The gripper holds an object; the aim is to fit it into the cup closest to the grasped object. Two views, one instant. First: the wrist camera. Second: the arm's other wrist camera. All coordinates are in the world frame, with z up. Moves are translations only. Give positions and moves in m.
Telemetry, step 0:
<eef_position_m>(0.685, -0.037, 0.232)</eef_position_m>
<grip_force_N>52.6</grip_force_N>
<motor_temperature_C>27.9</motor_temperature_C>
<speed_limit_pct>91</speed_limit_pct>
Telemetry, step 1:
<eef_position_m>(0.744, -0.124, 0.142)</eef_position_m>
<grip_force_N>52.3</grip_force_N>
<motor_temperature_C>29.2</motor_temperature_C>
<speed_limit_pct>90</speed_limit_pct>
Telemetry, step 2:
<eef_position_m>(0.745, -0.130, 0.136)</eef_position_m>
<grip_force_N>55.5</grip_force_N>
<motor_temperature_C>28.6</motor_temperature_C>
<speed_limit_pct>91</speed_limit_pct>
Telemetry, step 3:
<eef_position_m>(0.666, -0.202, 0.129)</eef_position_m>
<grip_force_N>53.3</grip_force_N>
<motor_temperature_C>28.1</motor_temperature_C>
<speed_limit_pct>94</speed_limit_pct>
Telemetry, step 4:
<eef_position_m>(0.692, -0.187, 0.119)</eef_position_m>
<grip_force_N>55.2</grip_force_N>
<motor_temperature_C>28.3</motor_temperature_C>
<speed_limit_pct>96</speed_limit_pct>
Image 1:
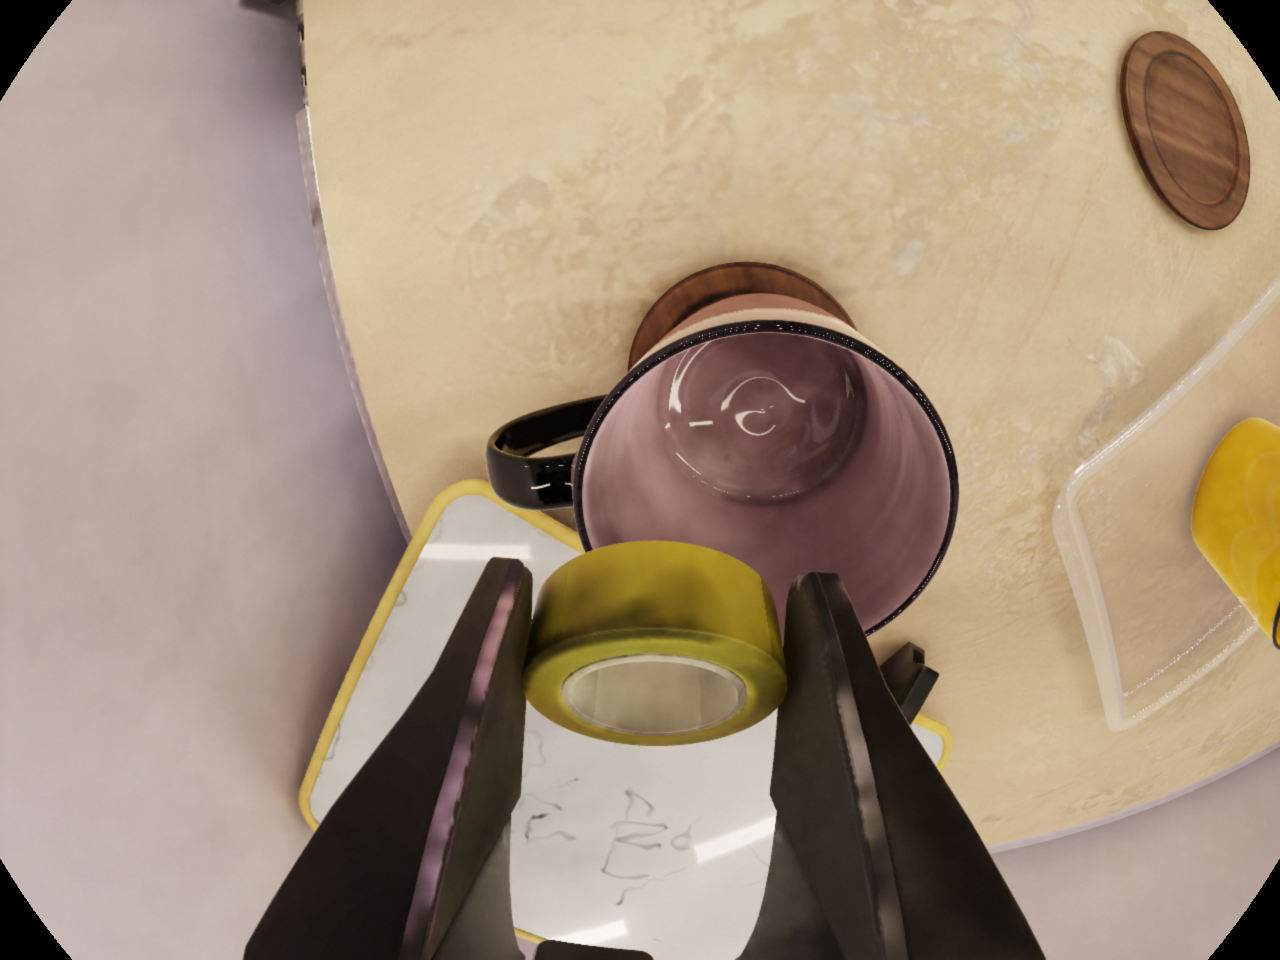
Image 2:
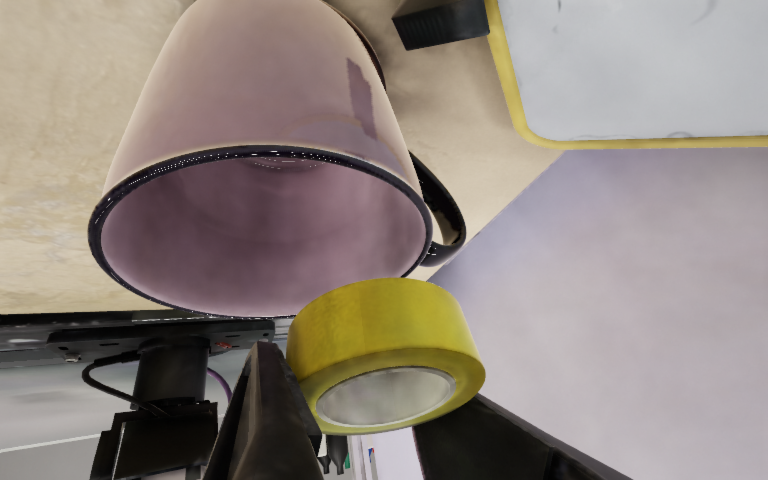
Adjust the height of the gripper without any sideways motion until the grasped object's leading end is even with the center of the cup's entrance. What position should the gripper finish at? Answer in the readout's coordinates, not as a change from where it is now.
(0.692, -0.187, 0.094)

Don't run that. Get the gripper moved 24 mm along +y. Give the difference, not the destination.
(0.000, 0.024, 0.000)

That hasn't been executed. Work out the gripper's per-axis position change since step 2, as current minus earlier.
(-0.053, -0.057, -0.017)
